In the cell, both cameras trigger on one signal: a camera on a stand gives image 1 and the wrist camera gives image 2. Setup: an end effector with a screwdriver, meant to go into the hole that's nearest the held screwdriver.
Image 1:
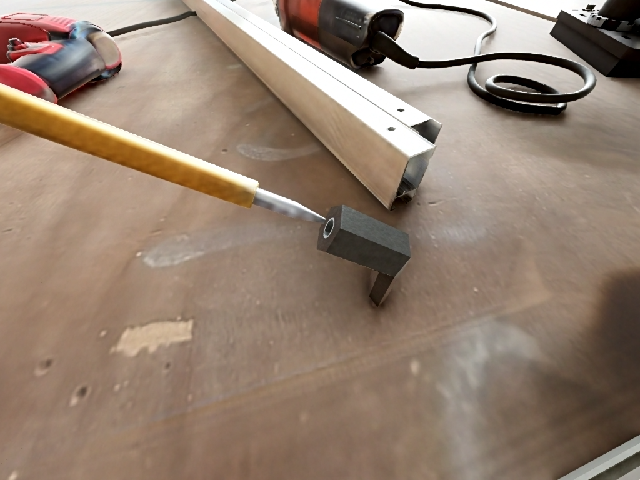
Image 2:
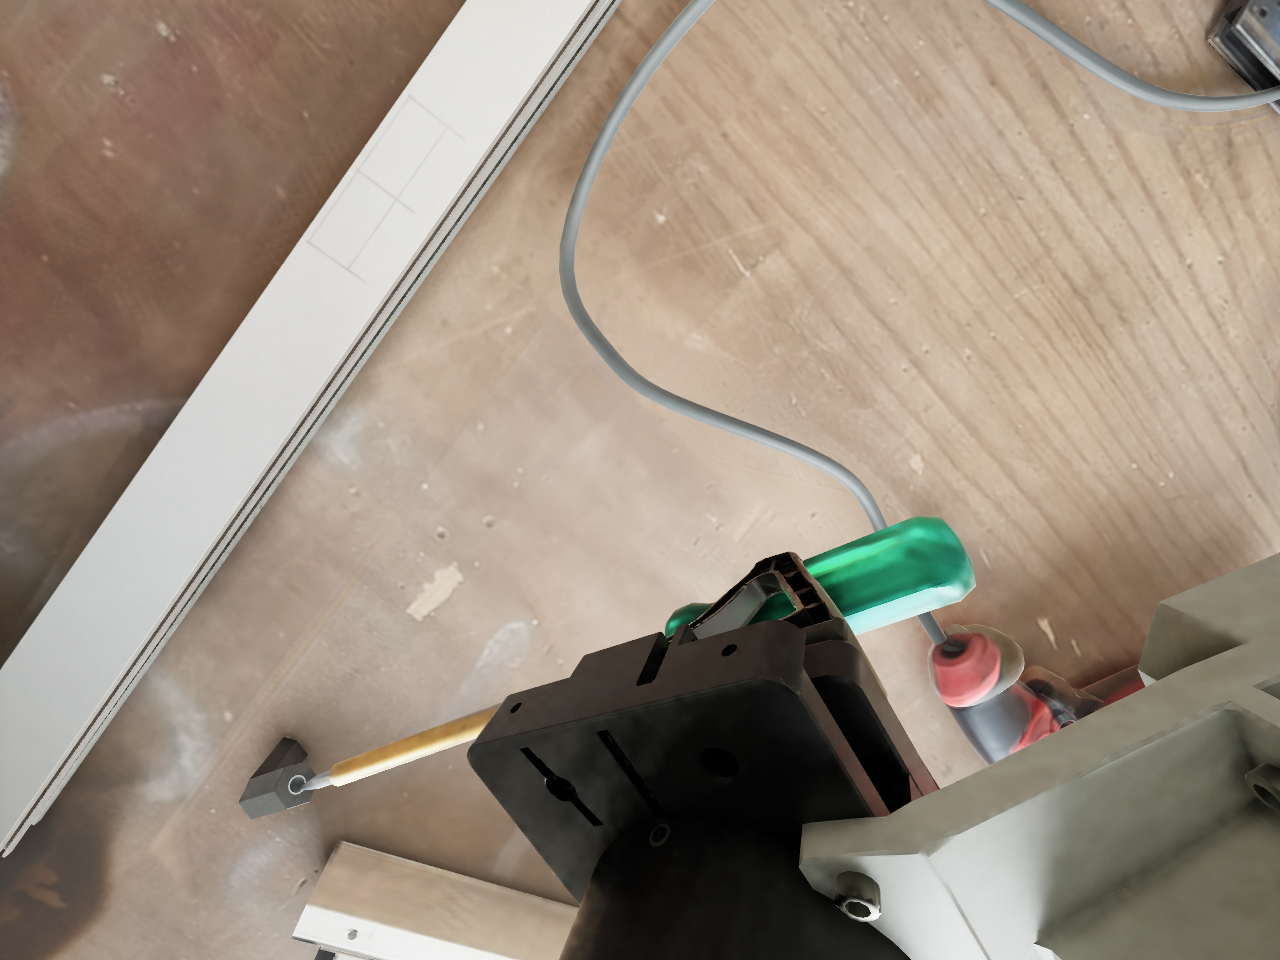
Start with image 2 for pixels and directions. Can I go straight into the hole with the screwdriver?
Not yet. Tilt the screwdriver's rear end 4° toward the viewer, pivoting on its leading end. Move the screwdriver 2 mm toward the top of the picture and 1 mm toward the viewer. Then push it straight in.

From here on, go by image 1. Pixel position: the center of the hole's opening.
(328, 228)

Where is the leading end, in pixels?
(324, 221)

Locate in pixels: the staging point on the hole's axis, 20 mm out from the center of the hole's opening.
(277, 207)

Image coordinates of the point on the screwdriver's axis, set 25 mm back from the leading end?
(256, 196)

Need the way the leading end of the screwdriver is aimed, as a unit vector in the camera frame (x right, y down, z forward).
[0.91, 0.31, 0.27]

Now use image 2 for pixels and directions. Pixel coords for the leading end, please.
(301, 787)

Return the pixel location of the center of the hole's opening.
(297, 784)

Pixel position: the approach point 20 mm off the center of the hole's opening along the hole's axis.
(322, 776)

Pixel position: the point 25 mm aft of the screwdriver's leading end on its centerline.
(337, 774)

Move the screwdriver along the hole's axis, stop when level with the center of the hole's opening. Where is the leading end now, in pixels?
(299, 788)

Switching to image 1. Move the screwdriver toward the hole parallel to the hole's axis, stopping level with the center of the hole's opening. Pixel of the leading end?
(329, 223)

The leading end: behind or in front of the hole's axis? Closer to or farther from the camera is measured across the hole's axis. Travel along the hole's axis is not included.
behind

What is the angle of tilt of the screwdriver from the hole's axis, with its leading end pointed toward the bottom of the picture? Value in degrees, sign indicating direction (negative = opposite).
-2

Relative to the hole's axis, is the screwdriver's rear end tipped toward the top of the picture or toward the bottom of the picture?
down
